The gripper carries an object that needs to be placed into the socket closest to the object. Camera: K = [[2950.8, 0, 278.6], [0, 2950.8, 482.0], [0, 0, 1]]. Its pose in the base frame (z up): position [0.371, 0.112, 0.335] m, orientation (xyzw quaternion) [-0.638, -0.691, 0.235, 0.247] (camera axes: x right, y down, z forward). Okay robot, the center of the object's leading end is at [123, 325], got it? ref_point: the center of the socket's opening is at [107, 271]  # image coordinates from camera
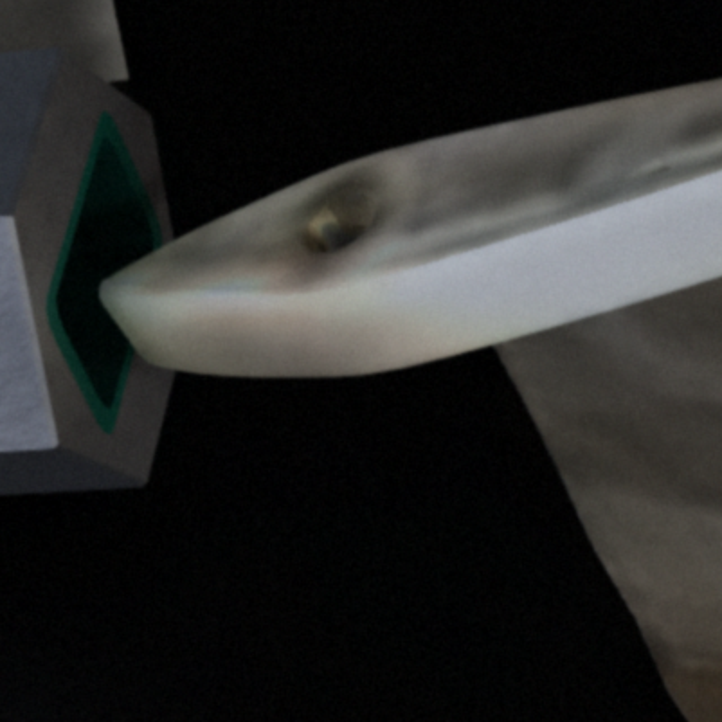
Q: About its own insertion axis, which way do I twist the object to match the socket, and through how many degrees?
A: Counterclockwise, through 3.5 degrees.
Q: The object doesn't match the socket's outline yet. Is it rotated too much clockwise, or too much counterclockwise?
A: It's rotated too much clockwise.
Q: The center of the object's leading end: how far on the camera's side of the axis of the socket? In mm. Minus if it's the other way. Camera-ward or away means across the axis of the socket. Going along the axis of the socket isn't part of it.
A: 4.5
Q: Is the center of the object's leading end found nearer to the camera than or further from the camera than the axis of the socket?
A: nearer
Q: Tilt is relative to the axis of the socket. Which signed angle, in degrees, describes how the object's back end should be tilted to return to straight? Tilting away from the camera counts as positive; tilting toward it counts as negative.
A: +8.5°
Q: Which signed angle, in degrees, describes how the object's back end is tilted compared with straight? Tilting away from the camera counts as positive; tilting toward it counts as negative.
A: -8.5°
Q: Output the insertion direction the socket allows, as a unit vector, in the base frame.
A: [-0.11, -0.94, -0.32]
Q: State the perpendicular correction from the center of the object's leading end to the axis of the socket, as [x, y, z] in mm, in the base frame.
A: [-7.2, 0.5, 1.0]
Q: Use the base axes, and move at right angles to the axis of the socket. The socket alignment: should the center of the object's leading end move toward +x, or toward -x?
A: -x
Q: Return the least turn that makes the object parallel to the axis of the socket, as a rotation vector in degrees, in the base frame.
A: [-12, 1, 0]
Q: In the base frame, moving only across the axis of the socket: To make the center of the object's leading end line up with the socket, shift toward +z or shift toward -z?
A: +z
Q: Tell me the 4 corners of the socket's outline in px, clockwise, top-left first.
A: [105, 127], [156, 239], [109, 418], [52, 306]
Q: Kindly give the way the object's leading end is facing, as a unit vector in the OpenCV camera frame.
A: [-0.86, 0.19, 0.47]
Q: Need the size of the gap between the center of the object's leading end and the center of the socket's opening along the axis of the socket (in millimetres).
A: 3.2
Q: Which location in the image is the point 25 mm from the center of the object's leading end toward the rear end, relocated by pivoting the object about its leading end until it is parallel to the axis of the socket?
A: [349, 307]
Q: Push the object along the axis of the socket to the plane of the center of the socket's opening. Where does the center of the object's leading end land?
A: [95, 327]
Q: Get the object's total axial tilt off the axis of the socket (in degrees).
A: 12.0
